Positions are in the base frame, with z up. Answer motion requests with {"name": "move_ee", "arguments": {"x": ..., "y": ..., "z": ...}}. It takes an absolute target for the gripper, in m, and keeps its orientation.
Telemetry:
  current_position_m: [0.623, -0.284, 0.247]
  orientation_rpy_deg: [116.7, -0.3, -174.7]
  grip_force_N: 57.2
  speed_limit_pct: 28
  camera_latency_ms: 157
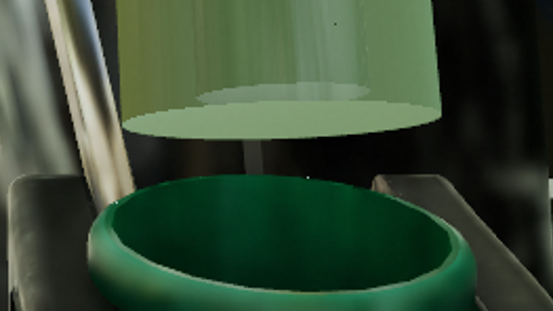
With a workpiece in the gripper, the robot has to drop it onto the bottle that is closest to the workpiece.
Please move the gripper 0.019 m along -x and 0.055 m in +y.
{"name": "move_ee", "arguments": {"x": 0.604, "y": -0.229, "z": 0.247}}
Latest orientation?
[116.7, -0.3, -174.7]
